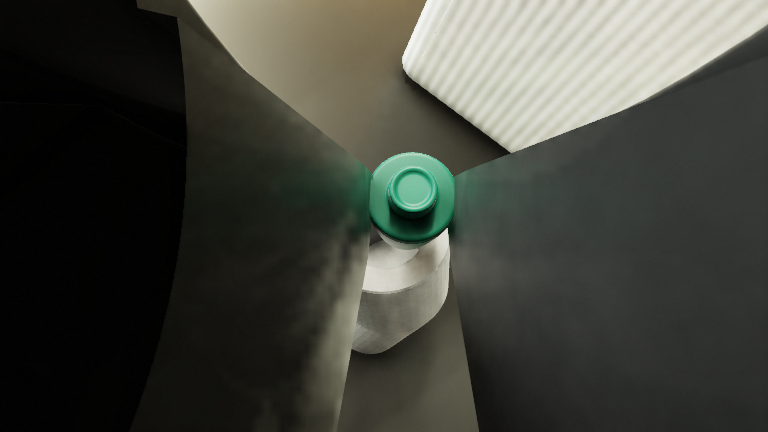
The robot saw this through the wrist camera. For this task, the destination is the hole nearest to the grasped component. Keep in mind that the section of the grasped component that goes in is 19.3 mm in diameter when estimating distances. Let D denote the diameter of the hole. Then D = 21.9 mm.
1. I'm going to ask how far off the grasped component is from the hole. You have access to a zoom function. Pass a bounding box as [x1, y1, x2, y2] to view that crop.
[260, 100, 490, 330]
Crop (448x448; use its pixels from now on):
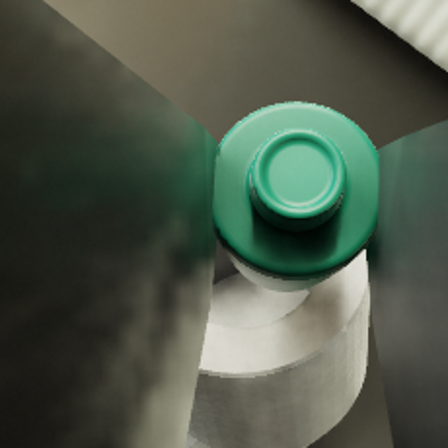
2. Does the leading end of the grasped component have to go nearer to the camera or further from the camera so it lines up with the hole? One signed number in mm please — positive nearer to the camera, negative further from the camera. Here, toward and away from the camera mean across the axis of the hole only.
-1
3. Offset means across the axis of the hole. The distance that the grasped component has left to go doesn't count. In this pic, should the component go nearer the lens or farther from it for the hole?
Farther
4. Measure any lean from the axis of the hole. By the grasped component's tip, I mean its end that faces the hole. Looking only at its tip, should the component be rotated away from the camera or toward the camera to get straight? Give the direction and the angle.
Toward the camera, 26°
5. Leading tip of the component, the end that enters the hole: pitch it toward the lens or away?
Toward the lens
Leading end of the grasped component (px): (286, 230)
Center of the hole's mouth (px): (243, 261)
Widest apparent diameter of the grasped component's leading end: 126 px
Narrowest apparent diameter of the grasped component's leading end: 123 px
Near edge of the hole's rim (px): (250, 327)
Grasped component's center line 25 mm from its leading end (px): (293, 180)
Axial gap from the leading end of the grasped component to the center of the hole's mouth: 7 mm
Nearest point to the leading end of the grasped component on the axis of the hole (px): (238, 229)
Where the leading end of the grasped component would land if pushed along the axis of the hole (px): (289, 262)
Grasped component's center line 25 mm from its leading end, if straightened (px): (273, 92)
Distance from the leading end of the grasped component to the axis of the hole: 7 mm
